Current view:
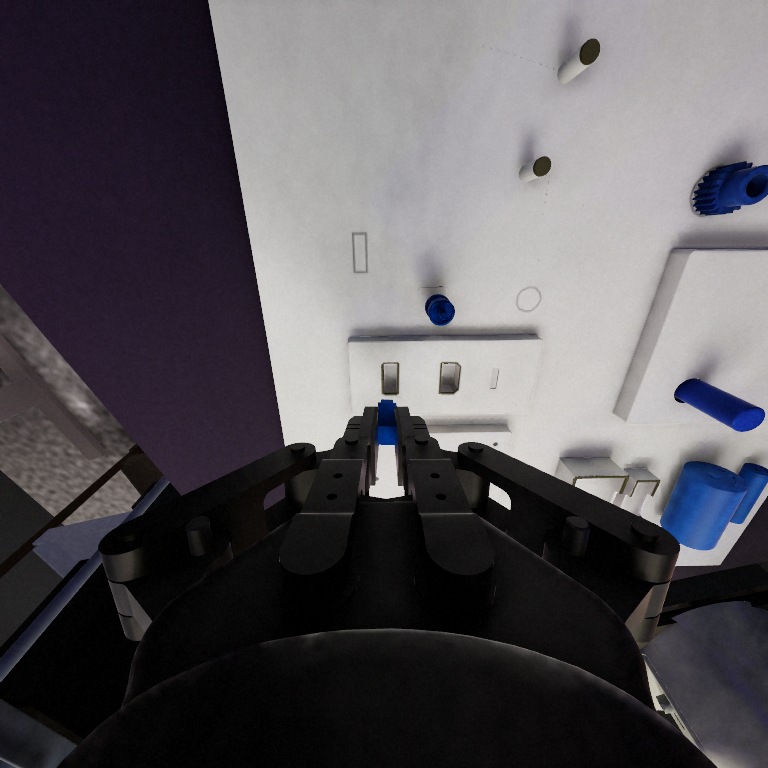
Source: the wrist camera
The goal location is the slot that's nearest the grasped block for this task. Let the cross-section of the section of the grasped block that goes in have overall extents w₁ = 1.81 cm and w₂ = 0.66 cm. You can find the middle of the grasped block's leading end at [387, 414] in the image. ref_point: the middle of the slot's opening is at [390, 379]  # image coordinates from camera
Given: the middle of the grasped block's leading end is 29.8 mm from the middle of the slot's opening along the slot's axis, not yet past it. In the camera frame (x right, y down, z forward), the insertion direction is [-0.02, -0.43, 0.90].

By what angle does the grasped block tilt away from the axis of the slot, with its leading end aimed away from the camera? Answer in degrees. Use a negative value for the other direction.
9

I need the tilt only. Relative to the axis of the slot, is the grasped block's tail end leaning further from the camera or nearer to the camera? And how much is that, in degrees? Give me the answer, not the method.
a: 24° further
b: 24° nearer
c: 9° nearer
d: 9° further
c

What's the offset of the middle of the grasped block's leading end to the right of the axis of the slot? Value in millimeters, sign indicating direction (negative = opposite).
-3

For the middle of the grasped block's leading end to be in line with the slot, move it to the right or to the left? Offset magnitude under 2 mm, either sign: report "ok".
right

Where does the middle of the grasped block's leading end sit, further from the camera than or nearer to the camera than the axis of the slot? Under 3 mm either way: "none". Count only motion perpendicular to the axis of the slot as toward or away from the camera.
further

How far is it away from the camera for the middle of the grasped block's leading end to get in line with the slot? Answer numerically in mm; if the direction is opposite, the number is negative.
-8

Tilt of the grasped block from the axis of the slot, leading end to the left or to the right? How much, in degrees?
0°

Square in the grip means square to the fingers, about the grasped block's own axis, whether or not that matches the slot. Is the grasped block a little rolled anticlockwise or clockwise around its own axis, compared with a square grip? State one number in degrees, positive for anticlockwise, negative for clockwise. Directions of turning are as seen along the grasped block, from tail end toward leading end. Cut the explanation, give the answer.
0

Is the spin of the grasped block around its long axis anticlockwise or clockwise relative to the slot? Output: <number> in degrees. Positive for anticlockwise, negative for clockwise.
0

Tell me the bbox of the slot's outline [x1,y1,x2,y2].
[383, 363, 397, 393]

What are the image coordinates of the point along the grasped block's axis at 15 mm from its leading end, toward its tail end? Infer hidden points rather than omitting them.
[387, 425]

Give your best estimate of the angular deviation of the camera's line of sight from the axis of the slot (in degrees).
25

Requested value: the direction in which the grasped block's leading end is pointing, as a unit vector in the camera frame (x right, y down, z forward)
[0.00, -0.28, 0.96]

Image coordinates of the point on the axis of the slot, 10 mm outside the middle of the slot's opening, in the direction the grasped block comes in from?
[391, 386]

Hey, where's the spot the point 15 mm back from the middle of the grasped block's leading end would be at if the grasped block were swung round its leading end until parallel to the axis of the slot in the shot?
[387, 430]

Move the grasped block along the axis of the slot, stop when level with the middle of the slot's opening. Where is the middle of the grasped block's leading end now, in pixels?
[385, 390]

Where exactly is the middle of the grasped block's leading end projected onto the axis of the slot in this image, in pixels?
[392, 402]
